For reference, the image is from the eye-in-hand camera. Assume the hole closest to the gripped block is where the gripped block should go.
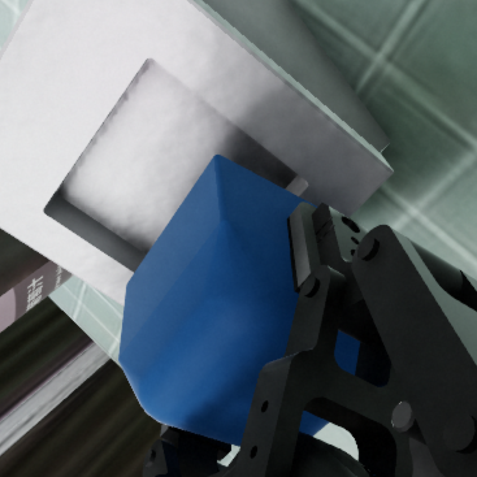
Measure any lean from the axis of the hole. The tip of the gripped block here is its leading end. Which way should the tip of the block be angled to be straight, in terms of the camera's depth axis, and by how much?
Away from the camera, 10°
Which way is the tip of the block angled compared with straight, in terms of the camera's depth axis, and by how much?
Toward the camera, 10°
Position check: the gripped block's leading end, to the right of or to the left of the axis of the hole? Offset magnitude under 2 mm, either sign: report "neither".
right
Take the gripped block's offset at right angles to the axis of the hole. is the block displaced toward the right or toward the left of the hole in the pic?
toward the right
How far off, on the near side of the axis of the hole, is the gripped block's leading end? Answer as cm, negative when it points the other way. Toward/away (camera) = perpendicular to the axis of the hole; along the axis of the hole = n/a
-1.75
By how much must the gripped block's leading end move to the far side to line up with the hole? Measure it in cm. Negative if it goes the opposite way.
-1.75
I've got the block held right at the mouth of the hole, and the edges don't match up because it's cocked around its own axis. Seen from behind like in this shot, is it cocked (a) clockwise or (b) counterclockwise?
b
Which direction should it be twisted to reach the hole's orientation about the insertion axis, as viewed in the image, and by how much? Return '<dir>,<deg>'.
clockwise,6
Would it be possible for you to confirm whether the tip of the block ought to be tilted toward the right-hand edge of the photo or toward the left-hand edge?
It ought to be tilted toward the right-hand edge.
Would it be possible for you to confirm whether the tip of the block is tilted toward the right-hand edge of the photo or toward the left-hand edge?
It is tilted toward the left-hand edge.
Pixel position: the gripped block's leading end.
(244, 261)
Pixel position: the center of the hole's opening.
(173, 198)
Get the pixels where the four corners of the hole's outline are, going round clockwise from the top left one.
(148, 55), (310, 184), (192, 311), (41, 211)
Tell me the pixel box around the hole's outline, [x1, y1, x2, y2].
[41, 55, 310, 311]
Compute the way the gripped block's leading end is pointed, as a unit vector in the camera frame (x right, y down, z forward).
[-0.06, -0.63, 0.78]
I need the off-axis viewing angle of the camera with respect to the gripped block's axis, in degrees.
40°
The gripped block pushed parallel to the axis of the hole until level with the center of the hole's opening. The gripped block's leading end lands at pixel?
(244, 249)
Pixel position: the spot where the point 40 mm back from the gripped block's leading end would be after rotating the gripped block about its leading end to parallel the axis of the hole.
(246, 326)
